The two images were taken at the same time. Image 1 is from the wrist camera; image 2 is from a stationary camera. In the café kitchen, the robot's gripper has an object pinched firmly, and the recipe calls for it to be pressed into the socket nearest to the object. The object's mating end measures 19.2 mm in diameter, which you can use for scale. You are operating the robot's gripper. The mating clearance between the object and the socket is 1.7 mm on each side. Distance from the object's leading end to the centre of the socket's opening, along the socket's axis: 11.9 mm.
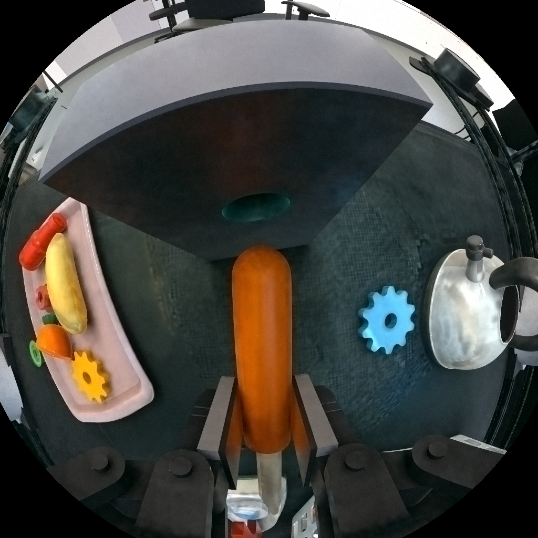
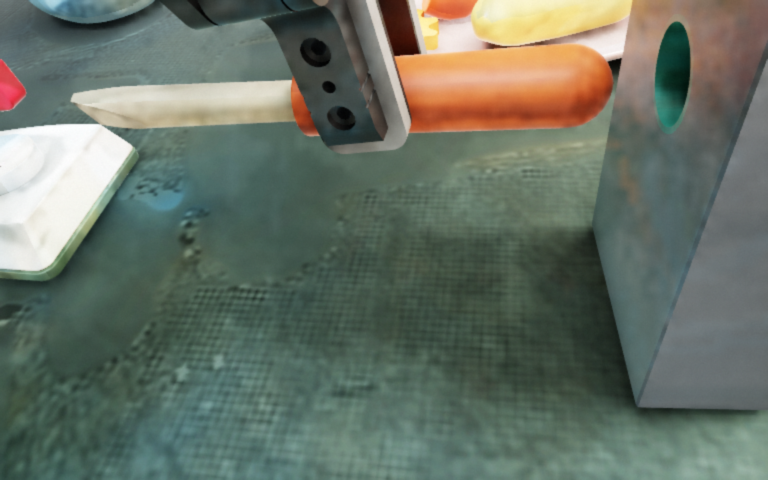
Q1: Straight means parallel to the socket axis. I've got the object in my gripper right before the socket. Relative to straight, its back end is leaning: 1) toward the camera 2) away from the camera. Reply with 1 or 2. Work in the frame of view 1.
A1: 2

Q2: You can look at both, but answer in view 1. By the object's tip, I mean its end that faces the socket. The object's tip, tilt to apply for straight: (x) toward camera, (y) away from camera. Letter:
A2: y

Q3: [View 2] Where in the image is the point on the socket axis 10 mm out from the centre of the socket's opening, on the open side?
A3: [623, 78]

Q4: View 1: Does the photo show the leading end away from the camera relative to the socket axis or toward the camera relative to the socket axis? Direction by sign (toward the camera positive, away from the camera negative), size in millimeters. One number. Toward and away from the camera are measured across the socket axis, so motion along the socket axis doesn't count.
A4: -1.6

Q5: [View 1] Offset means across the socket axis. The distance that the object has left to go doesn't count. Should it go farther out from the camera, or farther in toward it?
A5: Farther in toward the camera, 1.6 mm.

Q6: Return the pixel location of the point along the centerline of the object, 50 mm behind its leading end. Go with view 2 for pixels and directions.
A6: [402, 94]

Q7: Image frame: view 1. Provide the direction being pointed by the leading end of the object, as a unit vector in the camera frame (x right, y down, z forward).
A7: [-0.02, -1.00, 0.01]

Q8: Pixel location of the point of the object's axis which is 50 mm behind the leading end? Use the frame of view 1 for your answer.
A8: [264, 388]

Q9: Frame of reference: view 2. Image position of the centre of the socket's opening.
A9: [671, 75]

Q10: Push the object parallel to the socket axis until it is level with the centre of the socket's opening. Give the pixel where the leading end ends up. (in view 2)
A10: [668, 80]

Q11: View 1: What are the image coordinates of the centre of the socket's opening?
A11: [256, 209]

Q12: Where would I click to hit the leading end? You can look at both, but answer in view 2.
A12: [613, 84]

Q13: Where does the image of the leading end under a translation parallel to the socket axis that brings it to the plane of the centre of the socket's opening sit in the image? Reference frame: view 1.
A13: [255, 211]

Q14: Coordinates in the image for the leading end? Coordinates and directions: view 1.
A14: [260, 245]

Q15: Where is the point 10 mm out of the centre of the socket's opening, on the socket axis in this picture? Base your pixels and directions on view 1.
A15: [261, 238]

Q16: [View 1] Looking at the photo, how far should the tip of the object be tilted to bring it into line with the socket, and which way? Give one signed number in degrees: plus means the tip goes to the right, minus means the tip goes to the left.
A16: -8°

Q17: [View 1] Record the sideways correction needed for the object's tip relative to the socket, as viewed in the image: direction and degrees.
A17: Left, 8°
